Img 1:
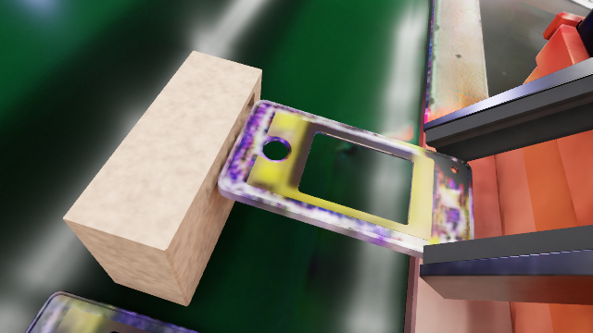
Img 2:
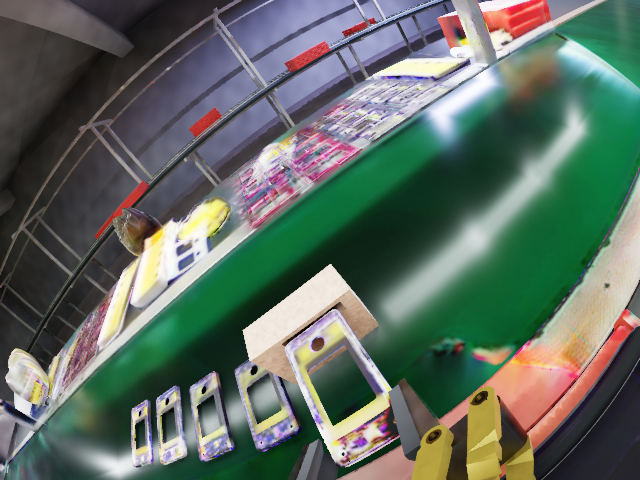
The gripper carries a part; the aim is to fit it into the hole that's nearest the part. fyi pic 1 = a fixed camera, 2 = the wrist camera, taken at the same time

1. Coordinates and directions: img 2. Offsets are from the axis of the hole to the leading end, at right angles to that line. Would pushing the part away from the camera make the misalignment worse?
No

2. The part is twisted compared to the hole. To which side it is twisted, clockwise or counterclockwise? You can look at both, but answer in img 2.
Counterclockwise

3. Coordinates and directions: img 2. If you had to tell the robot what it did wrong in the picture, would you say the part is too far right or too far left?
I'd say it's too far left.

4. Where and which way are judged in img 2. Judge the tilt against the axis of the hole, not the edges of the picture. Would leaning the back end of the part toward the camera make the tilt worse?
No

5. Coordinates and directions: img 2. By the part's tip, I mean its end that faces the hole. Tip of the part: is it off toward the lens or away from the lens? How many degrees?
Toward the lens, 2°

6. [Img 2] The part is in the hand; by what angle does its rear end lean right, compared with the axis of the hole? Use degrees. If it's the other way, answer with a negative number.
+1
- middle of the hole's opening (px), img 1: [232, 141]
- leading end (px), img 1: [237, 141]
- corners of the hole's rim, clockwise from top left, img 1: [254, 91], [253, 108], [207, 201], [205, 185]
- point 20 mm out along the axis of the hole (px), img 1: [275, 154]
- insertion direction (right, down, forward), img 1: [-0.96, -0.28, 0.06]
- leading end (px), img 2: [310, 328]
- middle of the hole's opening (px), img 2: [313, 326]
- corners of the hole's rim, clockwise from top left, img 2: [281, 344], [339, 301], [346, 308], [289, 349]
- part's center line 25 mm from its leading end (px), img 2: [323, 353]
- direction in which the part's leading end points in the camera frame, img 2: [-0.37, -0.48, 0.80]
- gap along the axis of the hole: 2.9 mm
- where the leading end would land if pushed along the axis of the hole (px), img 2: [309, 326]
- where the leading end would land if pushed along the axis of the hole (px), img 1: [231, 139]
